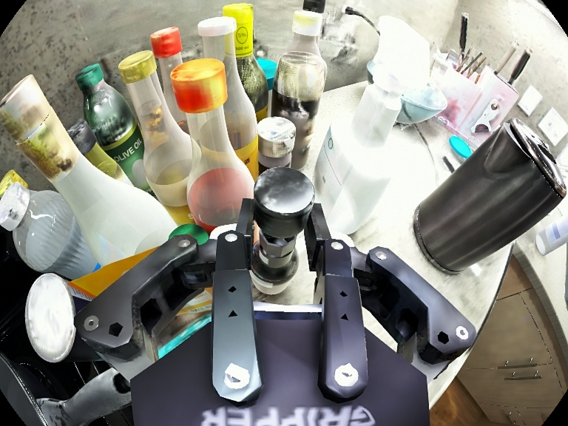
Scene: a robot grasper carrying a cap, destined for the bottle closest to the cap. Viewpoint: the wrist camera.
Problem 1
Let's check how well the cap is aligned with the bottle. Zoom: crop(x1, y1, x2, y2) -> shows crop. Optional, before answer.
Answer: crop(220, 160, 320, 260)
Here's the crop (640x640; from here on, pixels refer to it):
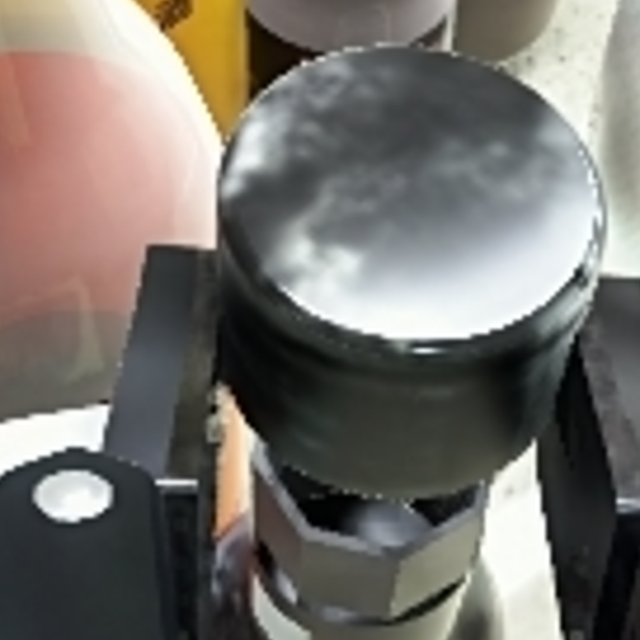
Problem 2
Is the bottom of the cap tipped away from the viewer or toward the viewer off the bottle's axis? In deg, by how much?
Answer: 3° toward
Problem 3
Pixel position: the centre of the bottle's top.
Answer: (379, 441)
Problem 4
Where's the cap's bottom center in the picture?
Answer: (391, 343)
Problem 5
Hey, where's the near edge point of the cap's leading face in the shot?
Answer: (370, 501)
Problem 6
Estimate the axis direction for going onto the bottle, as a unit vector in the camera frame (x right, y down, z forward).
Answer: [-0.08, 0.48, 0.87]
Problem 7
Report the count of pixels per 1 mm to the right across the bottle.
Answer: 9.0
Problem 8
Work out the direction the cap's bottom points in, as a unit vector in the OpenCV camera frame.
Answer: [-0.08, 0.53, 0.84]
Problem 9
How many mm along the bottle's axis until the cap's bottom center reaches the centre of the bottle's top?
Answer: 24.4 mm
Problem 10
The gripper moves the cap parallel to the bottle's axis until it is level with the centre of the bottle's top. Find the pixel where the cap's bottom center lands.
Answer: (377, 449)
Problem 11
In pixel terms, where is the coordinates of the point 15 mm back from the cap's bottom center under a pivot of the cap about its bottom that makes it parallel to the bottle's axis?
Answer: (403, 259)
